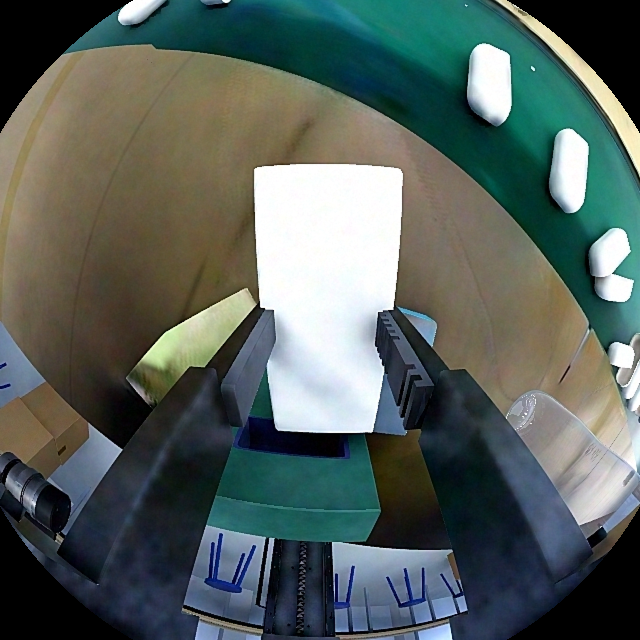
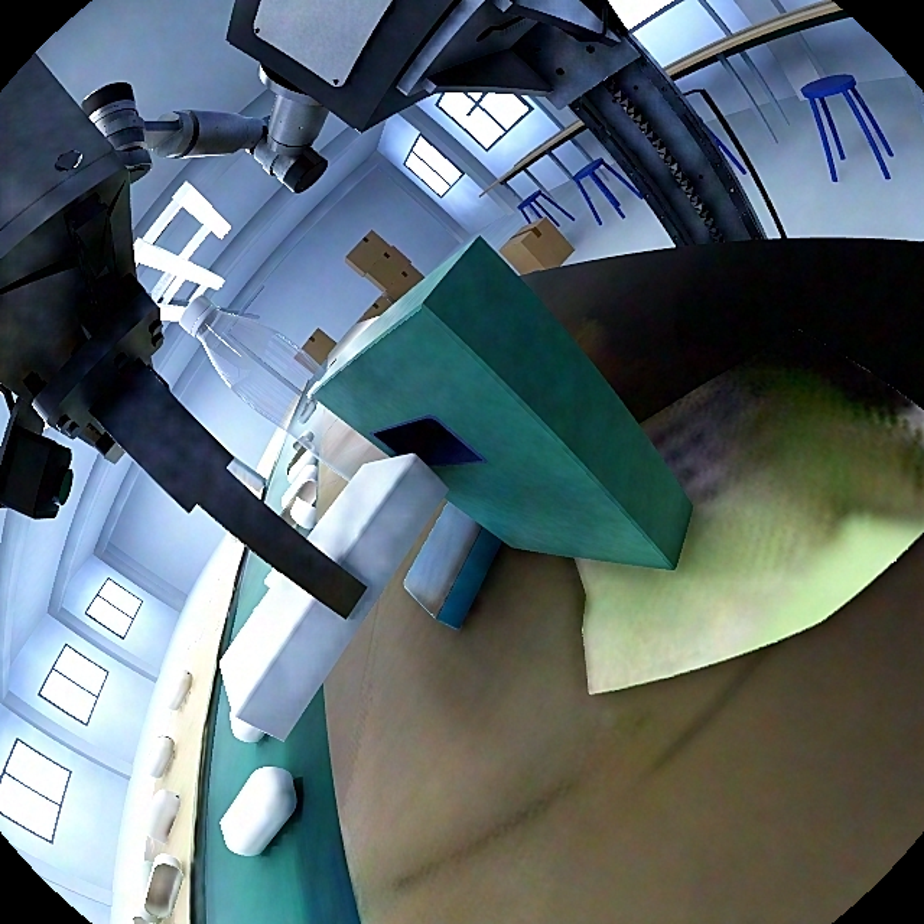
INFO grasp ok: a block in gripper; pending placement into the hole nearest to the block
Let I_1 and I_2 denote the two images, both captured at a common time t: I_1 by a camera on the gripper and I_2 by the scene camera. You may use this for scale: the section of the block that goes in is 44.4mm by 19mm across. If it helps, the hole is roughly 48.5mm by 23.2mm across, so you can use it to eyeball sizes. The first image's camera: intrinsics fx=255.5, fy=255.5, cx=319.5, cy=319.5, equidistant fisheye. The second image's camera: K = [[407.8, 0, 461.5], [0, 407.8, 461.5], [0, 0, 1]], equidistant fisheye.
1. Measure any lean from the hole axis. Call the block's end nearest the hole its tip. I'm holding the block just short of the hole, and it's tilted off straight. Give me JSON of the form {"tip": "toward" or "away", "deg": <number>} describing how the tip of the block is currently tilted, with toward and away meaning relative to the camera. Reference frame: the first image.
{"tip": "away", "deg": 7}
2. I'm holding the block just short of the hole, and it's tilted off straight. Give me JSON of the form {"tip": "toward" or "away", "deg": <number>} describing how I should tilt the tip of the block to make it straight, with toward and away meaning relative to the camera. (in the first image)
{"tip": "toward", "deg": 7}
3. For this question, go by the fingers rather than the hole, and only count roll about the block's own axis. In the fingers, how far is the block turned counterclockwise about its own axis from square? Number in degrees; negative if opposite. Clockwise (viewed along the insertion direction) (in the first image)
0
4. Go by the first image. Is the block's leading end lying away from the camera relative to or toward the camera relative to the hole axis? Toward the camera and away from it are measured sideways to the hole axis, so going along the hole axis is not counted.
Away
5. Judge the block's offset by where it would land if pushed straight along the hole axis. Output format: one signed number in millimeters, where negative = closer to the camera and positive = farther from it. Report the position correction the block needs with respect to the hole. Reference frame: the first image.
-5.3
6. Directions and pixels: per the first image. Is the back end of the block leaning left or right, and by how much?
Left, 5°
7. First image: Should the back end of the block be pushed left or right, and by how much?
Right, 5°
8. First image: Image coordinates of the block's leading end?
(324, 419)
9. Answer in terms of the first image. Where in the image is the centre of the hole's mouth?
(292, 437)
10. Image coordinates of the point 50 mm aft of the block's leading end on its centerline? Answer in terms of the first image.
(325, 323)
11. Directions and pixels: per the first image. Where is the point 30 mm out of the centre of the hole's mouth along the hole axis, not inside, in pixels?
(294, 383)
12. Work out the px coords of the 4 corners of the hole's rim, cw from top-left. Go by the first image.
(248, 416), (341, 425), (345, 457), (236, 446)
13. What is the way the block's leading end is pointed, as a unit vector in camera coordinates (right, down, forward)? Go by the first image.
[0.00, 0.92, 0.38]
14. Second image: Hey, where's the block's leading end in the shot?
(403, 473)
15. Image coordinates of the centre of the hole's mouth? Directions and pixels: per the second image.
(421, 445)
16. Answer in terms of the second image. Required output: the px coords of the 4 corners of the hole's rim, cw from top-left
(372, 433), (431, 417), (483, 460), (414, 466)
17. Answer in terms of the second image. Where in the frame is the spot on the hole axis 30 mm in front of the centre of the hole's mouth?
(379, 516)
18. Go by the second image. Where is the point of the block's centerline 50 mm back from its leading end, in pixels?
(328, 577)
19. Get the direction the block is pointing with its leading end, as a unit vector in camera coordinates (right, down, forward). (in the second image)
[0.49, -0.74, 0.47]
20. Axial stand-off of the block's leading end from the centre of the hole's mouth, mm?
8.2 mm
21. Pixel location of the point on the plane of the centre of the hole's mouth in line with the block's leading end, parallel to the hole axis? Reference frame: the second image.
(413, 456)
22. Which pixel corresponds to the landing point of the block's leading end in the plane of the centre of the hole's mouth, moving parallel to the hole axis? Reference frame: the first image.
(322, 432)
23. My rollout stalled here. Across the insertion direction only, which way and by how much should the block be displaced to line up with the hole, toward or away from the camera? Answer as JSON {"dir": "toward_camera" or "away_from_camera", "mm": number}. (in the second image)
{"dir": "toward_camera", "mm": 15.4}
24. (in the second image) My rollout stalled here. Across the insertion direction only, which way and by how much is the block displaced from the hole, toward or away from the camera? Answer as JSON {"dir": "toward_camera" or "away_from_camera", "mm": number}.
{"dir": "away_from_camera", "mm": 15.4}
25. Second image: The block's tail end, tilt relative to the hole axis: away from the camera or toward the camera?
Toward
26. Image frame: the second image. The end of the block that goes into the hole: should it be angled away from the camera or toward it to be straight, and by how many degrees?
Toward the camera, 7°
